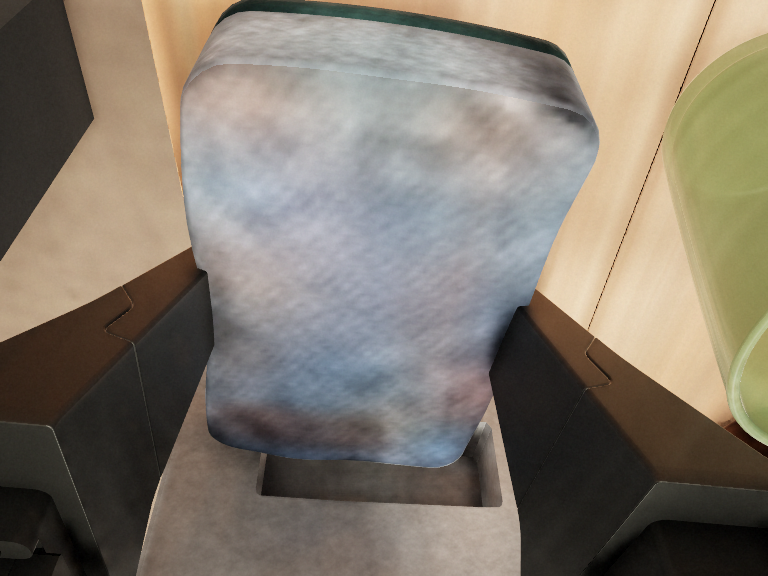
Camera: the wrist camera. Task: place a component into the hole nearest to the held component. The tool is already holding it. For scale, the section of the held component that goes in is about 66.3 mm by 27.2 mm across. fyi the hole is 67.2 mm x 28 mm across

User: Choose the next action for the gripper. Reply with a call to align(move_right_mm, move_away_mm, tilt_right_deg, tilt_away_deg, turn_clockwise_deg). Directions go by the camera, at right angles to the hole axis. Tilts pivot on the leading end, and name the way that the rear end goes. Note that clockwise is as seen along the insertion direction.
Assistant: align(13.6, -3.6, -1, 1, -1)

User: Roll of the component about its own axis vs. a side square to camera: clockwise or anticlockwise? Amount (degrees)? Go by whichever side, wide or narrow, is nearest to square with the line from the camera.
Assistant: anticlockwise, 4°
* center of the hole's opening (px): (381, 456)
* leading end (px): (338, 422)
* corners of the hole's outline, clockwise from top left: (267, 408), (490, 422), (503, 509), (254, 496)
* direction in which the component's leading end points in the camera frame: [-0.14, 0.70, 0.70]
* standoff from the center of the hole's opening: 8 mm
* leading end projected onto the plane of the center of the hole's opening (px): (336, 438)
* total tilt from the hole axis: 2°
